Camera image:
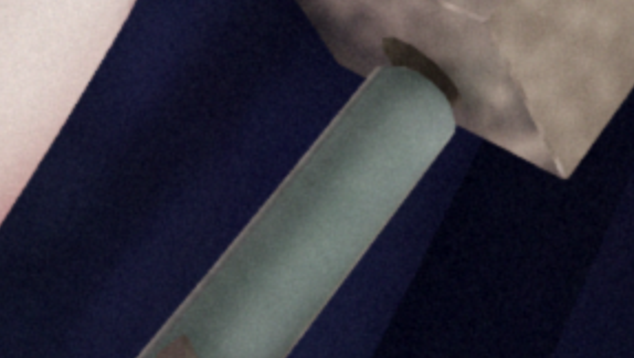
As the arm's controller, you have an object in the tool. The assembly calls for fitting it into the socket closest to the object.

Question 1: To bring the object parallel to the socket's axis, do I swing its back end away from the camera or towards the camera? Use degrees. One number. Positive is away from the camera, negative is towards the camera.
2
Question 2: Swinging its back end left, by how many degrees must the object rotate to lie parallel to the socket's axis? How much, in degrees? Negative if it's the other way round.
1
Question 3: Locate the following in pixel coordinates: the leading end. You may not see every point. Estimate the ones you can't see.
(424, 89)
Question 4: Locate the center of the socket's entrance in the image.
(421, 72)
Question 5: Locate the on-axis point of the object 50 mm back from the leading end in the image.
(238, 322)
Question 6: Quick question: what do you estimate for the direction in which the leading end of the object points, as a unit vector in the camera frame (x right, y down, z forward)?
[0.62, -0.68, 0.39]
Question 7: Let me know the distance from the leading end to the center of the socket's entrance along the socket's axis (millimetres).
2 mm
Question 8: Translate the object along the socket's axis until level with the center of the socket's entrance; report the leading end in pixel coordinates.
(431, 79)
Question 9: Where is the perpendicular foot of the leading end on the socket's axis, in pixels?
(413, 82)
